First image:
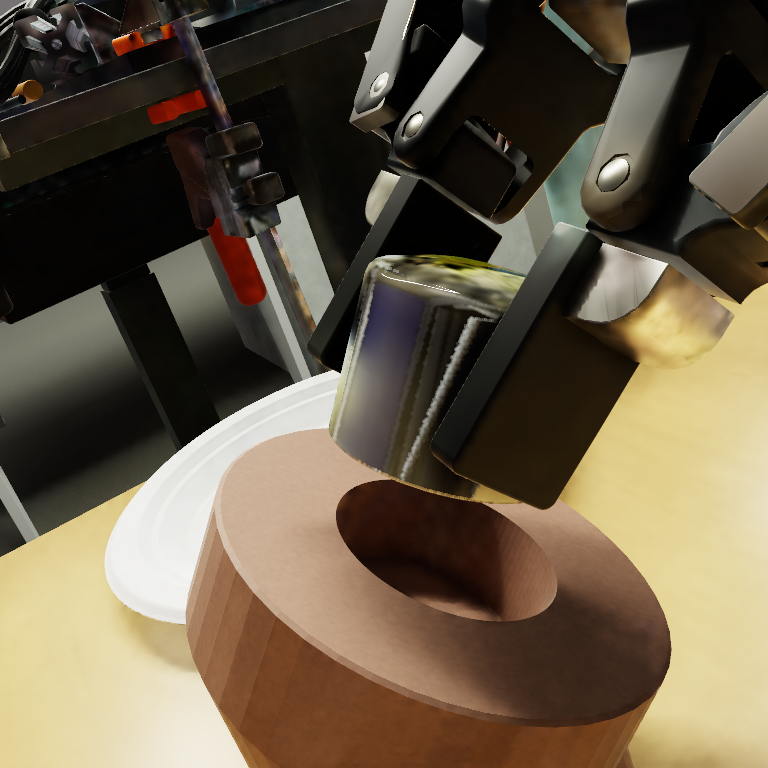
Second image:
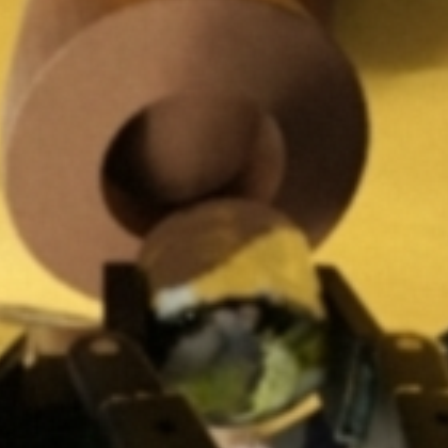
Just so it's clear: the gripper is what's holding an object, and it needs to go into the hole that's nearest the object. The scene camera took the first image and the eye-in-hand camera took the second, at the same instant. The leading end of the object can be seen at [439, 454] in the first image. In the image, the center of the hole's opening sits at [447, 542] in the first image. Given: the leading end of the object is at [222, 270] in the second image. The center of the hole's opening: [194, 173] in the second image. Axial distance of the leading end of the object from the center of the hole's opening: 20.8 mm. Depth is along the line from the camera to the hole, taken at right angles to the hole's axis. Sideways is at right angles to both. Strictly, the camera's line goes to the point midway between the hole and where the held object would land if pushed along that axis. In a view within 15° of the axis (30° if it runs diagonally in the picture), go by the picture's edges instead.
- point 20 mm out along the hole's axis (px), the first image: [483, 452]
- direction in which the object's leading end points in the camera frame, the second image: [0.03, -0.61, 0.80]
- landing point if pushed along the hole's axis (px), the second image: [201, 214]
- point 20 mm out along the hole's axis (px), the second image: [214, 225]
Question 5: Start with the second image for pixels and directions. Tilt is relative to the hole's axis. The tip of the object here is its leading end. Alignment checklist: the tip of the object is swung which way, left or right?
right
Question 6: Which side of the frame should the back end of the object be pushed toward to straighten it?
Right
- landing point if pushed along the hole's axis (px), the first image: [401, 554]
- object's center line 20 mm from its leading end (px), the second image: [231, 335]
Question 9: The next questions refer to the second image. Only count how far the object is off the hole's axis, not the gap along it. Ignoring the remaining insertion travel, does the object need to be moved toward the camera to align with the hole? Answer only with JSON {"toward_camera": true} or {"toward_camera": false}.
{"toward_camera": true}
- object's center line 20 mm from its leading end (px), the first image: [469, 342]
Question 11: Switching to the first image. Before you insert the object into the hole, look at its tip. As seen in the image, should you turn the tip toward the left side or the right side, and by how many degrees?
The left side, 5.7 degrees
